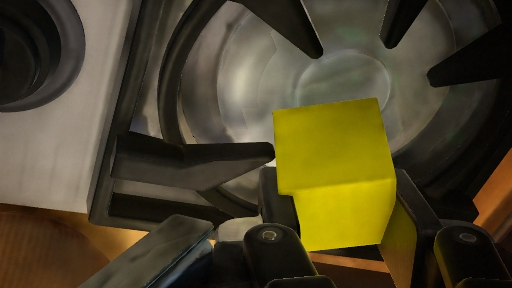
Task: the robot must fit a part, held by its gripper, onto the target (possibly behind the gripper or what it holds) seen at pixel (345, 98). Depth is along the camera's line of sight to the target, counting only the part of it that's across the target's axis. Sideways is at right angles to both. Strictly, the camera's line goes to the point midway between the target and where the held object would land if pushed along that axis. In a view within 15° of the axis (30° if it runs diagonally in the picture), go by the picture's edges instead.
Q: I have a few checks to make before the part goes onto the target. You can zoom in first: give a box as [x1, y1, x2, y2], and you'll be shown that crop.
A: [170, 18, 440, 288]
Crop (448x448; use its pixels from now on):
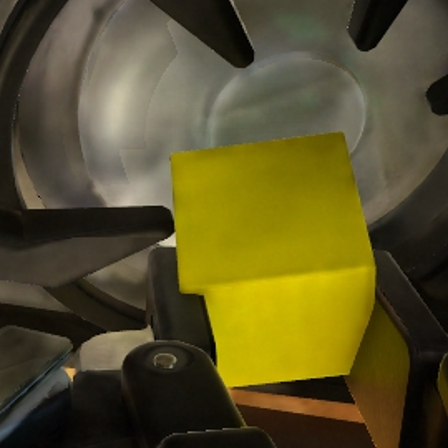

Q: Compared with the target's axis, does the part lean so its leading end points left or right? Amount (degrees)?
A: 10° right

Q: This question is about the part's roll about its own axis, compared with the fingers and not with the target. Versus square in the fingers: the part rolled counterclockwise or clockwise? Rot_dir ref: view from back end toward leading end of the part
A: counterclockwise

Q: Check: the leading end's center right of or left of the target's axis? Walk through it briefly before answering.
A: Leading end at [261, 198], target at [290, 133]
Gap along the axis ≈ 16.0 mm
Pushed straight on, it lands at [240, 146]
Its miss has a component of 51.0 px left
Scale that way ≈ 5.32 px/mm
Offset = 51.0 / 5.32 = 9.6 mm
Answer: left

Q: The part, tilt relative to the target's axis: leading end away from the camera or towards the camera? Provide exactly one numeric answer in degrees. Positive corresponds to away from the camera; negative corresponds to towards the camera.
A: -6

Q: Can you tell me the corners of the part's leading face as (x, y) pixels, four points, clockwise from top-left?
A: [169, 151], [343, 128], [344, 239], [189, 258]

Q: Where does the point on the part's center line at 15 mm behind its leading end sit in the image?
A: [271, 264]

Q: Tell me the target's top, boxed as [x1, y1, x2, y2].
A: [215, 66, 365, 194]

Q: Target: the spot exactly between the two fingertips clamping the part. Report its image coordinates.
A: [266, 291]

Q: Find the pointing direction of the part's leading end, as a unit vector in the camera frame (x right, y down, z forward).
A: [-0.03, -0.75, 0.66]

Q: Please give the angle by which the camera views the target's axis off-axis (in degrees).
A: 38

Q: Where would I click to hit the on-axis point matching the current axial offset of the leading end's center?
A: [314, 183]

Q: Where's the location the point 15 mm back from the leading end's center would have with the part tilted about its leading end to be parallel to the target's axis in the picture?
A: [283, 253]
